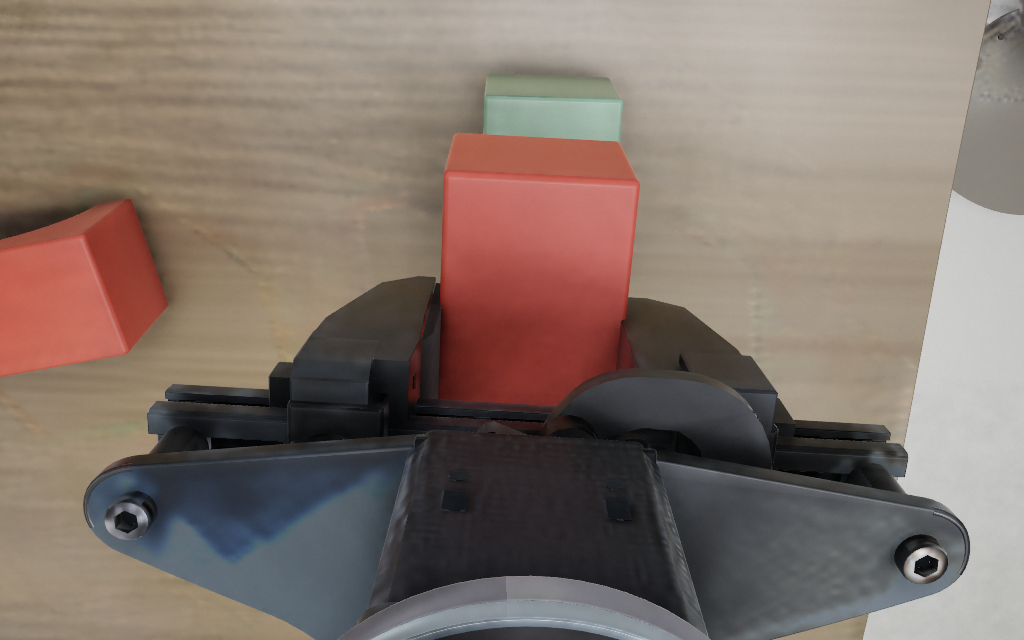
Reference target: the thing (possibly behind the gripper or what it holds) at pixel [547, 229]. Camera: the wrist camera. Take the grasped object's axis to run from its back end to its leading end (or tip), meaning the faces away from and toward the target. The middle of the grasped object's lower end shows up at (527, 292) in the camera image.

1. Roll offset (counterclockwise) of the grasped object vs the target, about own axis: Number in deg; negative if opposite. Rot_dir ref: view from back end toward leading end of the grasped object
-1.2
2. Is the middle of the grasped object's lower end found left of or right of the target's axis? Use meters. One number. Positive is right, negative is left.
-0.0054
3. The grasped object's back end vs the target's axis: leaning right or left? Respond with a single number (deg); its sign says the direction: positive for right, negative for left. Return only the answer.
-0.1
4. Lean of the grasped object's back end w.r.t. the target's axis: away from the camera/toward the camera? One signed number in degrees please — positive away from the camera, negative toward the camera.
-0.7
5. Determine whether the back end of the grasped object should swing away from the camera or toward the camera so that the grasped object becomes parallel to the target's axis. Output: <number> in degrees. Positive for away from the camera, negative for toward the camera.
0.7
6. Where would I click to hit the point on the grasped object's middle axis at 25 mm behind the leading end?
(529, 345)
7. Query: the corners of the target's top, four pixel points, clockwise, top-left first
(482, 93), (625, 98), (605, 351), (477, 347)
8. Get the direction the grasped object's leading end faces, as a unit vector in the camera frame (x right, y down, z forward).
[0.00, -0.38, 0.93]
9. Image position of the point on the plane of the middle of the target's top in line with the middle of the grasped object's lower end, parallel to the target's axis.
(523, 231)
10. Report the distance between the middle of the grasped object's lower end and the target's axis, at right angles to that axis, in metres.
0.0054 m
